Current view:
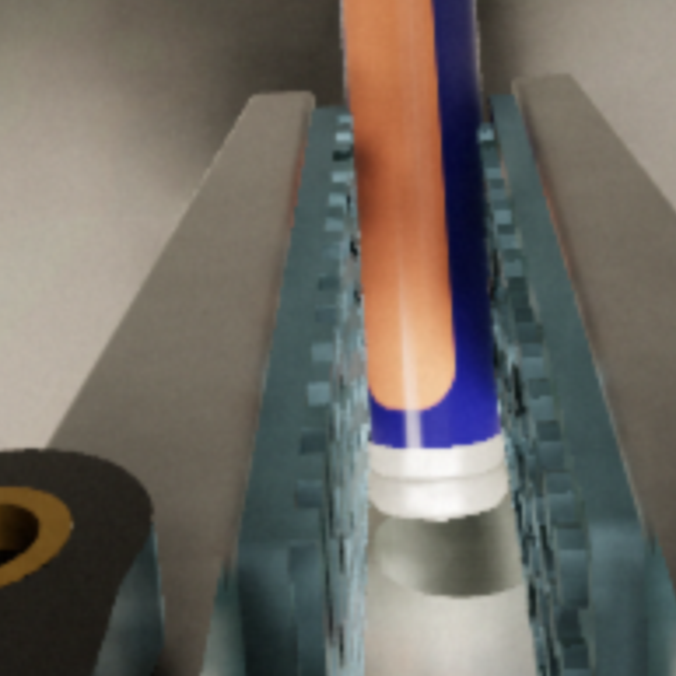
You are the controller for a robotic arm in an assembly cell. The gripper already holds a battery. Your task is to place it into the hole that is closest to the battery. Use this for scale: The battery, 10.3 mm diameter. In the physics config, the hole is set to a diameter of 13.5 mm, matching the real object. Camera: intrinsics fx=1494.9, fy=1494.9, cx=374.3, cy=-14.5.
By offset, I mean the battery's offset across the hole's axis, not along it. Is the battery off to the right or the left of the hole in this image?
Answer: The left
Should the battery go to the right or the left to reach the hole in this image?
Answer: The right
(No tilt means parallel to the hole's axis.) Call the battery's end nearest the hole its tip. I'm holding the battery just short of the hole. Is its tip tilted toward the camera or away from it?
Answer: Toward the camera.
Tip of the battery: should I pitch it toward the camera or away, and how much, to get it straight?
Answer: Away, 15°
